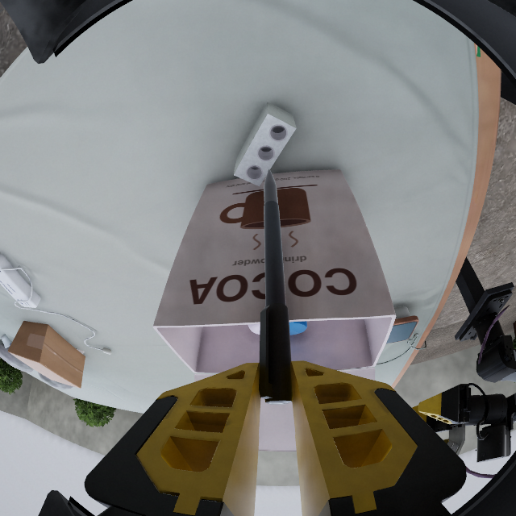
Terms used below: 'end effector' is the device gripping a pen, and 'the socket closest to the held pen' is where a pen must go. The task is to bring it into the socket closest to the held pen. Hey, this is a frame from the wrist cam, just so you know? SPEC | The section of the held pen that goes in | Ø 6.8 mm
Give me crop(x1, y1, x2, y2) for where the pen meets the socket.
crop(220, 110, 320, 210)
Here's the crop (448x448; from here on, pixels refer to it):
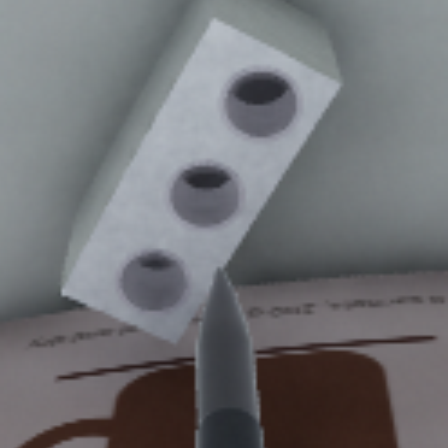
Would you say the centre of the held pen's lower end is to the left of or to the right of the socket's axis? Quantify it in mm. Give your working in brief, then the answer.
Leading end at (219, 268), socket at (204, 196)
Gap along the axis ≈ 21.7 mm
Pushed straight in, it lands at (219, 211)
Its miss has a component of 14.8 px to the right
Scale that way ≈ 5.83 px/mm
Offset = 14.8 / 5.83 = 2.5 mm
=> 2.5 mm right
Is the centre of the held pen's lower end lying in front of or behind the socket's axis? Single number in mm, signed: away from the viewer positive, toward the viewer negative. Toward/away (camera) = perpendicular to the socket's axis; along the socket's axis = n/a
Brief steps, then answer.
Leading end at (219, 268), socket at (204, 196)
Gap along the axis ≈ 21.7 mm
Pushed straight in, it lands at (219, 211)
Its miss has a component of 14.4 px away from the viewer
Scale that way ≈ 5.17 px/mm
Offset = 14.4 / 5.17 = 2.8 mm
=> 2.8
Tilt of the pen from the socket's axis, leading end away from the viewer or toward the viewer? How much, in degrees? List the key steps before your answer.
If it were straight, the pen would be seen about 28° from end-on
It's seen about 31° from end-on
Its rear end leans 31 - 28 = 3° away from the viewer, so its leading end points toward the viewer
=> 3° toward
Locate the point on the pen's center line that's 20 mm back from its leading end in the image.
(223, 339)
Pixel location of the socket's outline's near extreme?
(205, 165)
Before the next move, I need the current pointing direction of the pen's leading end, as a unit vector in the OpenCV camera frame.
[0.01, -0.77, 0.64]
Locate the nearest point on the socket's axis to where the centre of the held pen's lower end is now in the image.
(203, 252)
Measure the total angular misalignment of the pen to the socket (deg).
4
